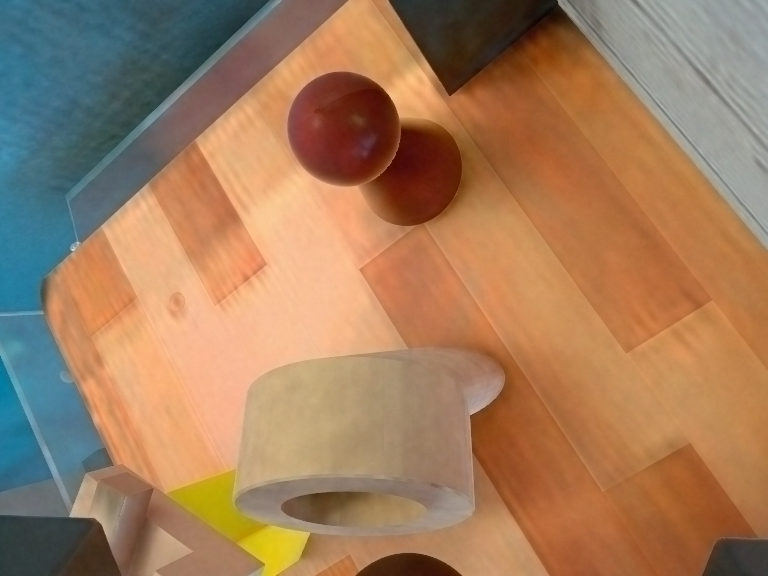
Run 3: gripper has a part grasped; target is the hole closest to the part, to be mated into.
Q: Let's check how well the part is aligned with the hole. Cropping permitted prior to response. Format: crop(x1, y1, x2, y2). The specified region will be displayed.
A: crop(220, 136, 660, 576)
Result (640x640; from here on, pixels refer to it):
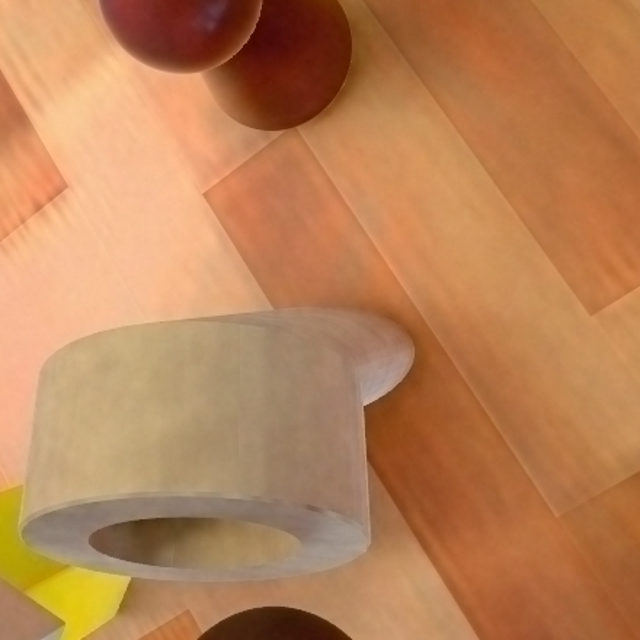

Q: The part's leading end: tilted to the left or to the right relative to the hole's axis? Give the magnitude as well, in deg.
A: right, 5 deg

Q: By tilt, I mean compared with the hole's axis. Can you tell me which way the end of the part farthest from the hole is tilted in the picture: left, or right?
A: Left

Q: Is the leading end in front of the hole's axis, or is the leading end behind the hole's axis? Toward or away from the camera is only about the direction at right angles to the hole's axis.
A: in front

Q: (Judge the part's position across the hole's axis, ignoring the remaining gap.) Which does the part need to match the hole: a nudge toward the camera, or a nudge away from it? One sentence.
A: It needs a nudge away from the camera.

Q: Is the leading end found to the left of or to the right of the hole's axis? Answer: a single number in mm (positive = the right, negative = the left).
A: 15.1

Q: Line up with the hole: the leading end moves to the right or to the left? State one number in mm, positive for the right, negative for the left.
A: -15.1

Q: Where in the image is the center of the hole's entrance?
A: (195, 545)

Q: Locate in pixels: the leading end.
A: (283, 608)

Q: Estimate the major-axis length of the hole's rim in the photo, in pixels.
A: 212 px

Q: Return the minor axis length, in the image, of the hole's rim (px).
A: 52 px

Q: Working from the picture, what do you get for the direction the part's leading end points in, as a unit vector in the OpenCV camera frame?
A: [0.10, -0.84, 0.54]

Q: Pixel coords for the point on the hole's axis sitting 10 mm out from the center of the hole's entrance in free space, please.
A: (192, 606)

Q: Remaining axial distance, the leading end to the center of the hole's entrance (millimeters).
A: 11.0 mm

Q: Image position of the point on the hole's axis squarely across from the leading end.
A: (192, 612)

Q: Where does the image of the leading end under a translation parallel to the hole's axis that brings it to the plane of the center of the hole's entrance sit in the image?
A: (283, 539)
